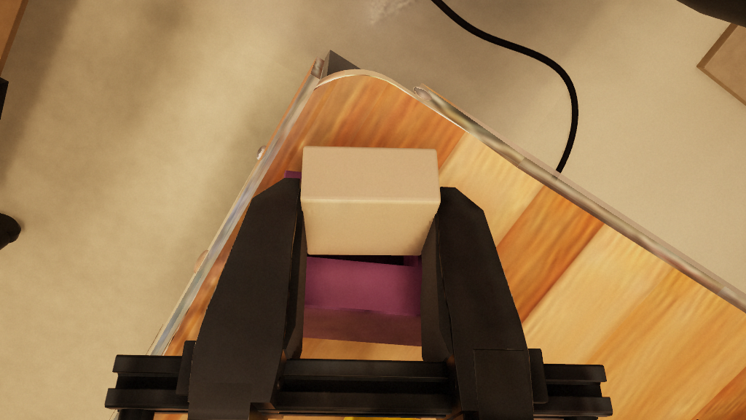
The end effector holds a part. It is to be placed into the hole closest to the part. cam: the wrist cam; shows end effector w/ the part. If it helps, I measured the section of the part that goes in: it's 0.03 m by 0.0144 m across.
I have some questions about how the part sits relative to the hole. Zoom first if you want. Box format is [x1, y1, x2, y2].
[250, 110, 460, 320]
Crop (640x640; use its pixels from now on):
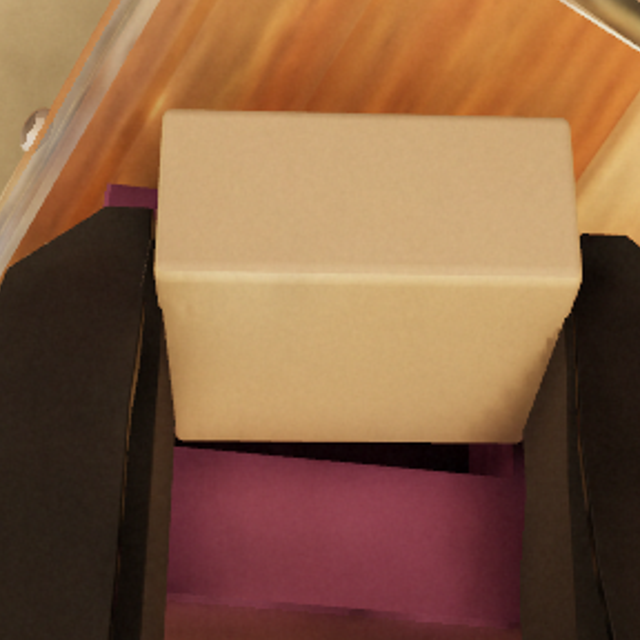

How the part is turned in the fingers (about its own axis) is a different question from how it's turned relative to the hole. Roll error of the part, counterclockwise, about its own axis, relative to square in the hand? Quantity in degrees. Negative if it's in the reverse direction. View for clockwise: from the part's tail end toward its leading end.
1

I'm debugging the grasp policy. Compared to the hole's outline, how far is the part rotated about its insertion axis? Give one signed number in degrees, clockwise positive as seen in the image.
-3°

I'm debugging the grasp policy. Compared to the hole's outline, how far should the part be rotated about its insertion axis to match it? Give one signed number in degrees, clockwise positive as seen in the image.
3°

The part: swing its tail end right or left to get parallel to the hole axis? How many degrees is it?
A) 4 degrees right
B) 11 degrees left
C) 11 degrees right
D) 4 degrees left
A

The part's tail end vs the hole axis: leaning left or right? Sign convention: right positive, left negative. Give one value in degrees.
-4

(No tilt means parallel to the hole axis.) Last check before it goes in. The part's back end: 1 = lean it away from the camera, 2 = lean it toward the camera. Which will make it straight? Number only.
1

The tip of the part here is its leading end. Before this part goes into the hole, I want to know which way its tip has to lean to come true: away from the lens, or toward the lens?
Toward the lens

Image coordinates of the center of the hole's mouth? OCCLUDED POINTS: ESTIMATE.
[344, 387]

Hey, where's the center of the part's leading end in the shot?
[349, 371]

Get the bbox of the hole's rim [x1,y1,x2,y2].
[164, 299, 513, 478]

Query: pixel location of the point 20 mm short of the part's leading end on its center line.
[361, 264]

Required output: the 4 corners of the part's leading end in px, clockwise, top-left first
[181, 297], [513, 302], [522, 447], [175, 444]

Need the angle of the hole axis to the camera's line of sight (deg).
31 degrees

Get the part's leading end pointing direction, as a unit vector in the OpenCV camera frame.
[-0.06, 0.45, 0.89]

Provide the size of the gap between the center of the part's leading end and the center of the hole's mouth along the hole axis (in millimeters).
2.7 mm

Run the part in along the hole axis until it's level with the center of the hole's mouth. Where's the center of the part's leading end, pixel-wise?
[345, 386]
